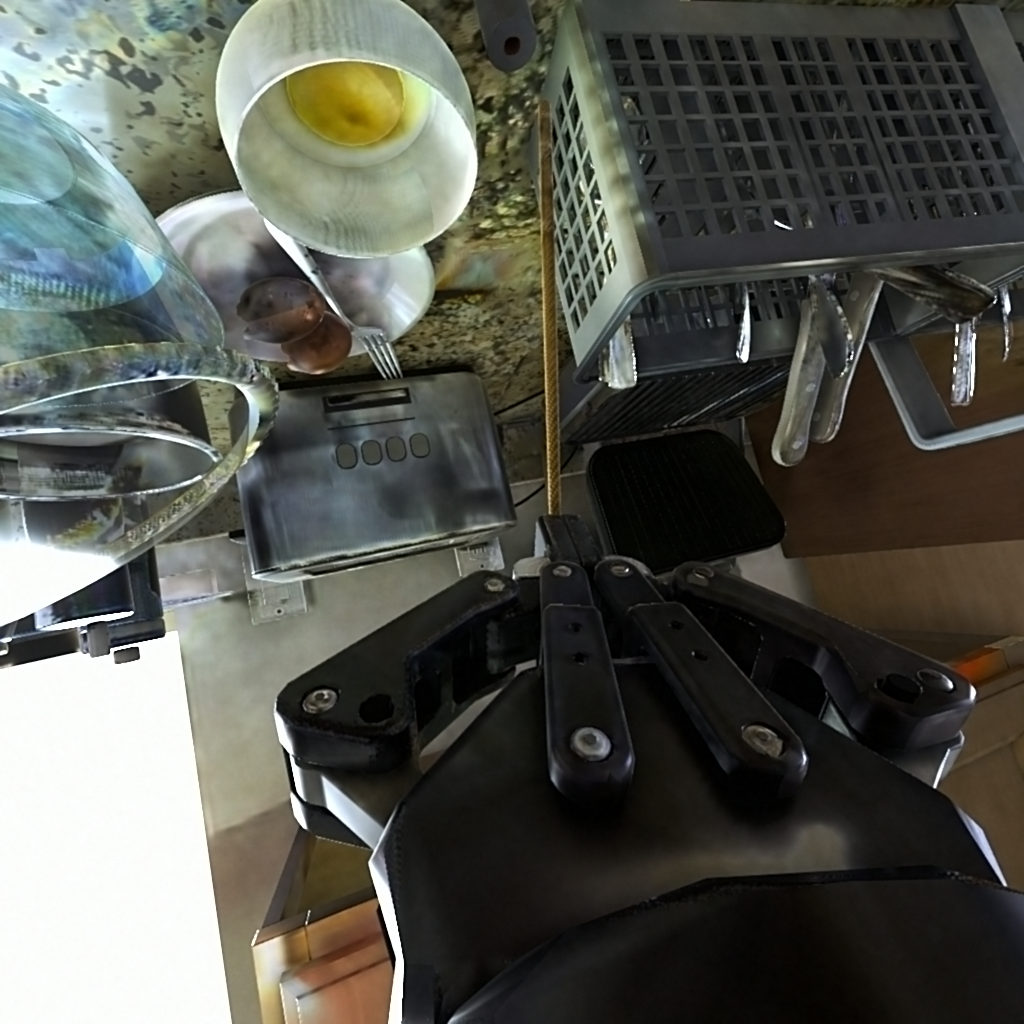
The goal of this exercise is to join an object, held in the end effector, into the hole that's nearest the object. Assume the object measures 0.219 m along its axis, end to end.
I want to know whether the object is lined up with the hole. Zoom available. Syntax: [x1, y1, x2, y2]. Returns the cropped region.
[460, 0, 640, 180]
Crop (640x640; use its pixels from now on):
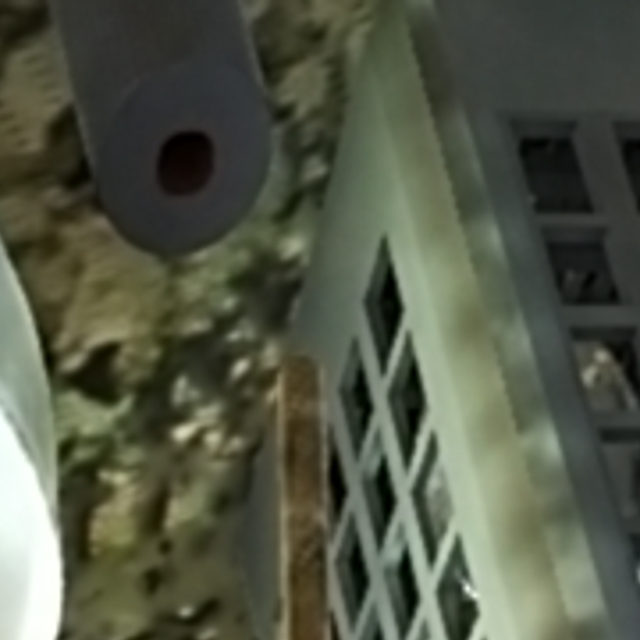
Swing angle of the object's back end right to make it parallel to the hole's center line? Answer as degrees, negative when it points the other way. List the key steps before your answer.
Leading end at (300, 371)
20 mm back along its center line: (304, 519)
If it were straight, that would be at (339, 520)
The difference has a component of 34.7 px left
At about 9.06 px/mm, that's 34.7 / 9.06 = 3.8 mm
Its back end leans asin(3.8 / 20) = 11° that way, so its leading end points right
So: 11
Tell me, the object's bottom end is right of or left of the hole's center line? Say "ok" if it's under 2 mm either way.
Right
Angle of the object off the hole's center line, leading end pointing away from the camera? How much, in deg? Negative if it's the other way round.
5
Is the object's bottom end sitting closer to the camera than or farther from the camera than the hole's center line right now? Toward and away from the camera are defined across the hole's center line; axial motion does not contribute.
Farther
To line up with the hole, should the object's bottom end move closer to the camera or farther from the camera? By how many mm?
10.3 mm closer
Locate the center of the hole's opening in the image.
(185, 163)
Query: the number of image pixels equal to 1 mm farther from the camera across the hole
8.9
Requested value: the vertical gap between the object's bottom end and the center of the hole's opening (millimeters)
20.7
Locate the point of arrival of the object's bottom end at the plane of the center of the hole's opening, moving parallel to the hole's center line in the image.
(260, 221)
